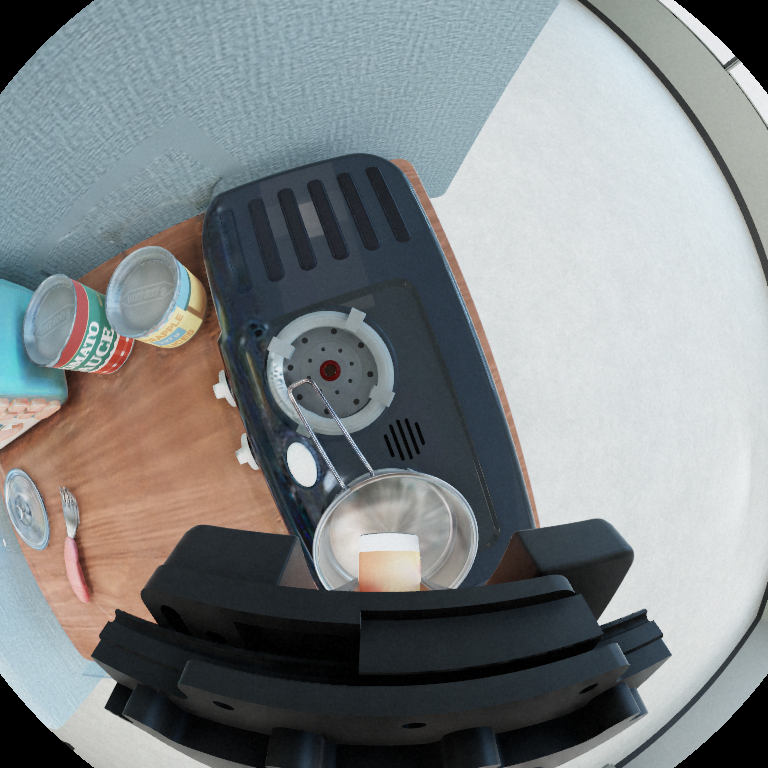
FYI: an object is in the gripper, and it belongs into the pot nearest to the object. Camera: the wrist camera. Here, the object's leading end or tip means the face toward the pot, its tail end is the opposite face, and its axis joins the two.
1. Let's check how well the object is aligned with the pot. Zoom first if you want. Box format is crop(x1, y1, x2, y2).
crop(110, 398, 480, 768)
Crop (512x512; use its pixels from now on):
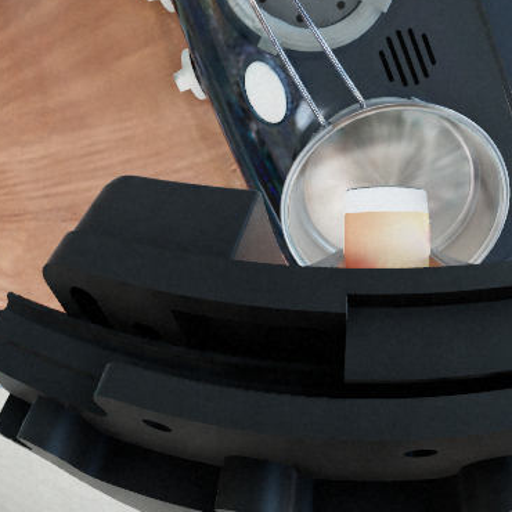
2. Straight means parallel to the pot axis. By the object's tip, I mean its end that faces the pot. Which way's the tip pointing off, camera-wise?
Toward the camera.
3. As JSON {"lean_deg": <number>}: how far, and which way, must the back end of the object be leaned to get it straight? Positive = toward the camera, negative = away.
{"lean_deg": 9.2}
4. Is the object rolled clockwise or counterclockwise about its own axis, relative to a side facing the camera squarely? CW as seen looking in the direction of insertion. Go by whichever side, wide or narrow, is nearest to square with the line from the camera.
Clockwise
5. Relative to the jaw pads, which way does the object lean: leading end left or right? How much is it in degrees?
Left, 0.3°
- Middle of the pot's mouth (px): (400, 214)
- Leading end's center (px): (384, 246)
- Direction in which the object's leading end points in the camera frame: [-0.02, -0.16, 0.99]
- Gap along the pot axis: 0.0243 m
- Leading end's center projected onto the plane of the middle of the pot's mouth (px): (375, 217)
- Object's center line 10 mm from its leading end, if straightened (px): (388, 260)
